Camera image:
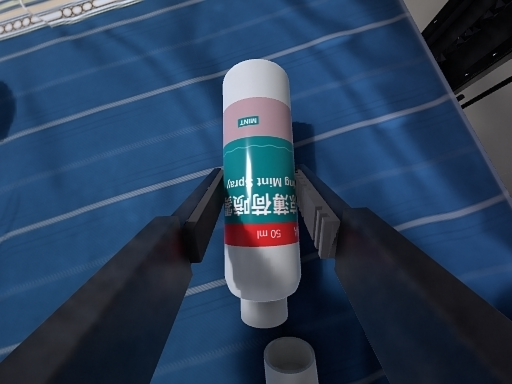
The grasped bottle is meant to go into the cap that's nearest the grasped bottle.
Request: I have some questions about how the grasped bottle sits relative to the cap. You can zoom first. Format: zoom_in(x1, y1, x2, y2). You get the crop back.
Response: zoom_in(140, 94, 430, 384)
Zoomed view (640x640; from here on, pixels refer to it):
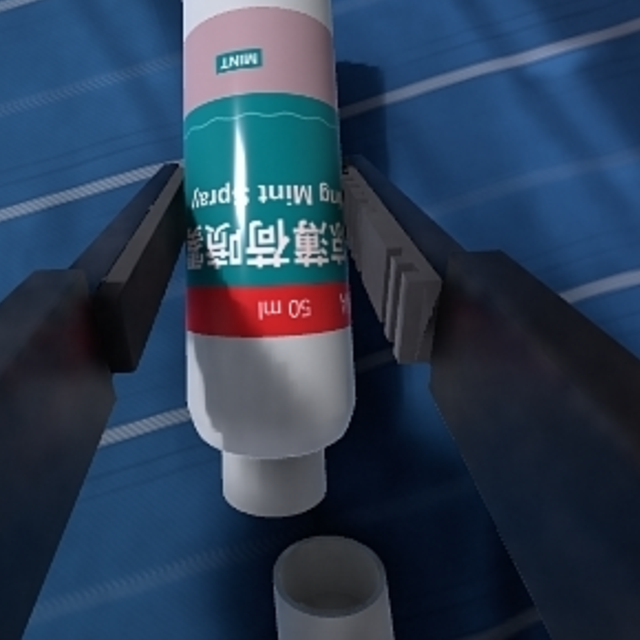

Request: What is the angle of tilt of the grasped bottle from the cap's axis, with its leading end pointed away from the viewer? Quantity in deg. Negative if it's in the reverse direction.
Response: +1

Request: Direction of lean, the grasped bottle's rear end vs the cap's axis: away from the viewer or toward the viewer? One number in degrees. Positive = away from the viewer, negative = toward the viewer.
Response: -1

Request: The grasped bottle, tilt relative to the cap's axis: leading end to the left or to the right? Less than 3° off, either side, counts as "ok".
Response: left

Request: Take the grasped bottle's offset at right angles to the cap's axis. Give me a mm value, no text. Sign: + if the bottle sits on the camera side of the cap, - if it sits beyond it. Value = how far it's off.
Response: 12.3
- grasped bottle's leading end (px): [274, 485]
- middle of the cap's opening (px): [328, 571]
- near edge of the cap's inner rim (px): [335, 612]
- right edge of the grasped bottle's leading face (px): [325, 485]
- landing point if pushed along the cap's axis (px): [287, 621]
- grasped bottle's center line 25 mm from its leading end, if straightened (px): [261, 356]
